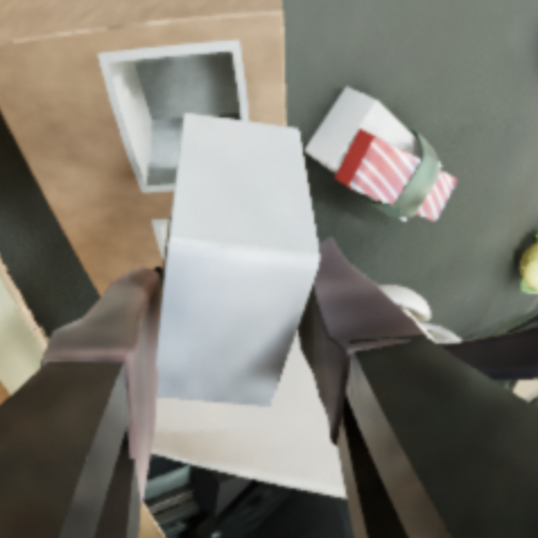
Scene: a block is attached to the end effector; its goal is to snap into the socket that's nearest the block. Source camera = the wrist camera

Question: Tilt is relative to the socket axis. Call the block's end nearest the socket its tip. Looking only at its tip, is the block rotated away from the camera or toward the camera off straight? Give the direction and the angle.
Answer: Away from the camera, 17°
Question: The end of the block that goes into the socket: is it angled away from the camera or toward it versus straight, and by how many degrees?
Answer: Away from the camera, 17°
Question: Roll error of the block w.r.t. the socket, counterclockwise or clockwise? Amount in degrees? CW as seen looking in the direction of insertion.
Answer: 14 degrees clockwise
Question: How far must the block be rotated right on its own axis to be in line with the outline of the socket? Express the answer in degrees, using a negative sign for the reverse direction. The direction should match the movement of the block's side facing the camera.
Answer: -14
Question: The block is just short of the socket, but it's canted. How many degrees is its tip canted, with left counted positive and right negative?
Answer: -2°
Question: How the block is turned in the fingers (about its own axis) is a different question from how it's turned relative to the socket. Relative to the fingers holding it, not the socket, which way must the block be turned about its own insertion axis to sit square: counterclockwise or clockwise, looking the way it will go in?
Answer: Counterclockwise
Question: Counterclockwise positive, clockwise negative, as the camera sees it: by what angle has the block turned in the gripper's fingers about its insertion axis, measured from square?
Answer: -10°
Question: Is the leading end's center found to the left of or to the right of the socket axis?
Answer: Right
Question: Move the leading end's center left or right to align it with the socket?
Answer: Left
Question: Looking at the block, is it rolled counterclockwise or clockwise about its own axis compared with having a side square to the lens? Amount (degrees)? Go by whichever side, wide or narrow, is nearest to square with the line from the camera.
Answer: 8 degrees clockwise
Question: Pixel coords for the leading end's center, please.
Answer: (226, 196)
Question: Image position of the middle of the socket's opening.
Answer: (183, 126)
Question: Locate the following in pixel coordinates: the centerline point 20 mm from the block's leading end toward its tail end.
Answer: (226, 265)
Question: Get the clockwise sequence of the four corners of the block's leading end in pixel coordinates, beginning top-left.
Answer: (184, 109), (298, 125), (261, 269), (166, 258)
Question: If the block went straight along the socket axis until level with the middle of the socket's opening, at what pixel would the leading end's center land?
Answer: (225, 126)
